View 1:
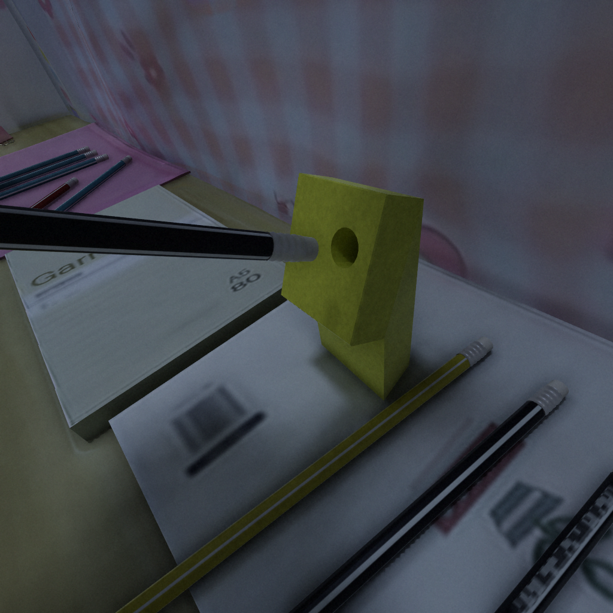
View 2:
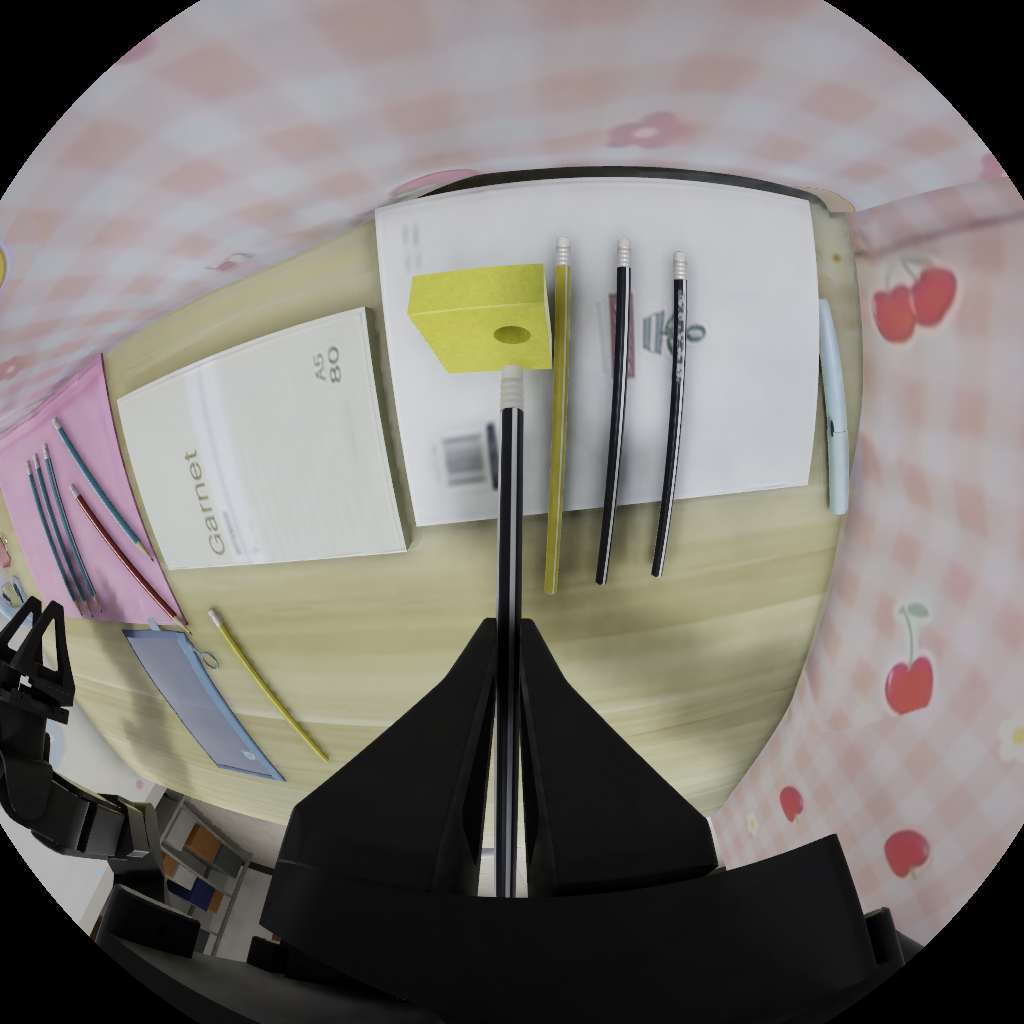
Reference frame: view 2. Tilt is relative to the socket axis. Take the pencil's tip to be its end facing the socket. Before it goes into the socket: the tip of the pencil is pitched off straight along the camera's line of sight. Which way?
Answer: Away from the lens
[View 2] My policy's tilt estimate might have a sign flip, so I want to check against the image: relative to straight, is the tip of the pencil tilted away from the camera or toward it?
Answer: The tip is tilted away from the camera.
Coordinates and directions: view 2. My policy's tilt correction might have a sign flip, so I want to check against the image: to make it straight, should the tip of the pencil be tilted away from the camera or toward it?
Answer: The tip should be tilted toward the camera.
